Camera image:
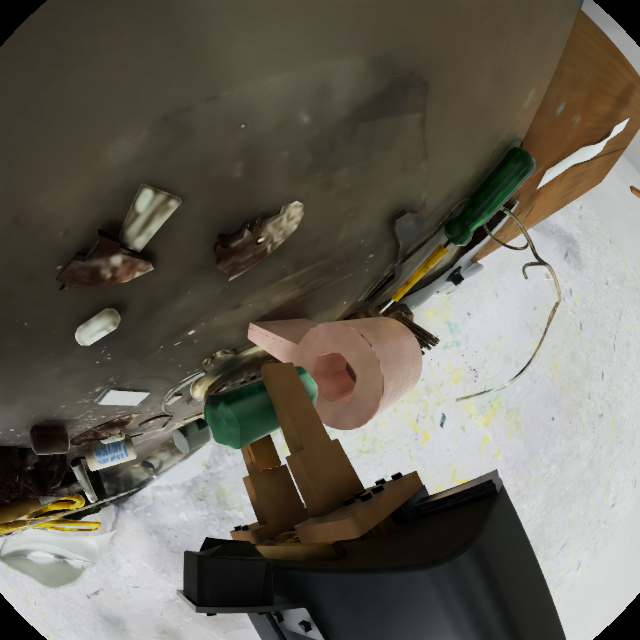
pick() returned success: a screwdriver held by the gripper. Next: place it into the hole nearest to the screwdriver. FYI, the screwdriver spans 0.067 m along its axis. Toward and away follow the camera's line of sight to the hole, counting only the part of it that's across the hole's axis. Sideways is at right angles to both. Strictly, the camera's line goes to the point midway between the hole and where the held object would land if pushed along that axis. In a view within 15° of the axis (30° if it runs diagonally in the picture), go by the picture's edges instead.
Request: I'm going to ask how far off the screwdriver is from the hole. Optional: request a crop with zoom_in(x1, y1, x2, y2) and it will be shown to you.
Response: zoom_in(150, 270, 420, 540)
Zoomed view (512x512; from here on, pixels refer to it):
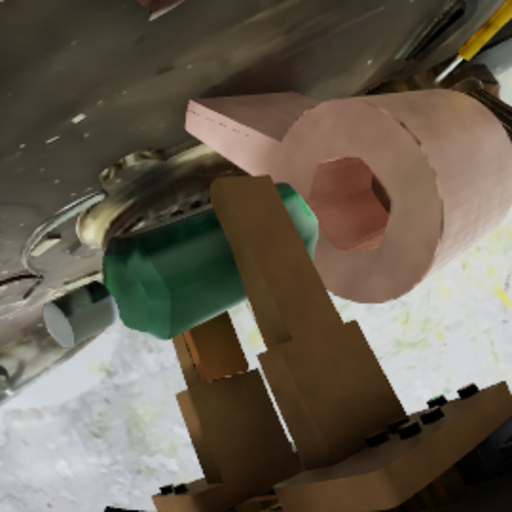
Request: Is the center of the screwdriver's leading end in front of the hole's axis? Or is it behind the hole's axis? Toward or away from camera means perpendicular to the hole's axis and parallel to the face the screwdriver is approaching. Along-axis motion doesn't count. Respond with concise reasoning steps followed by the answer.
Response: Leading end at (289, 222), hole at (347, 205)
Gap along the axis ≈ 27.4 mm
Pushed straight in, it lands at (353, 200)
Its miss has a component of 6.9 px toward the viewer
Scale that way ≈ 2.66 px/mm
Offset = 6.9 / 2.66 = 2.6 mm
Answer: In front
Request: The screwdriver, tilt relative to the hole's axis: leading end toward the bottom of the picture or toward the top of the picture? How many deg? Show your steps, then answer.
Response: Leading end at (289, 222)
50 mm back along its center line: (125, 294)
If it were straight, that would be at (118, 276)
The difference has a component of 19.6 px toward the bottom of the picture
At about 5.11 px/mm, that's 19.6 / 5.11 = 3.8 mm
Its rear end leans asin(3.8 / 50) = 4° that way, so its leading end points toward the top of the picture
Answer: 4° up
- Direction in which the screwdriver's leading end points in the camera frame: [0.60, -0.13, 0.79]
